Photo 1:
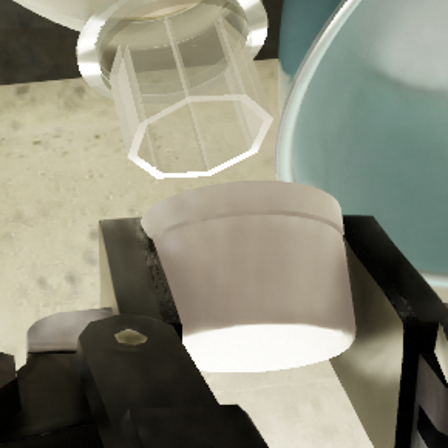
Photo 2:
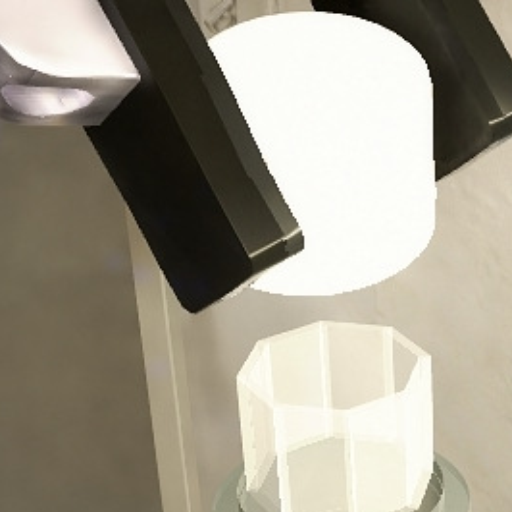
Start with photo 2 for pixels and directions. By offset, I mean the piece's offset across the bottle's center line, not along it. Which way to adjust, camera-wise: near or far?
Near.
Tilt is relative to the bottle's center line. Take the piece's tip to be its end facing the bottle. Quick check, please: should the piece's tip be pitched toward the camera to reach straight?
Yes
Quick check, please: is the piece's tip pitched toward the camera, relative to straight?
No
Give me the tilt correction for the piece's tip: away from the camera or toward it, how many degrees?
Toward the camera, 12°
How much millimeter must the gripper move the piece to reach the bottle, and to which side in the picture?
1.6 mm to the right
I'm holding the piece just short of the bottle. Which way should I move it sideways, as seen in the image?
Right.
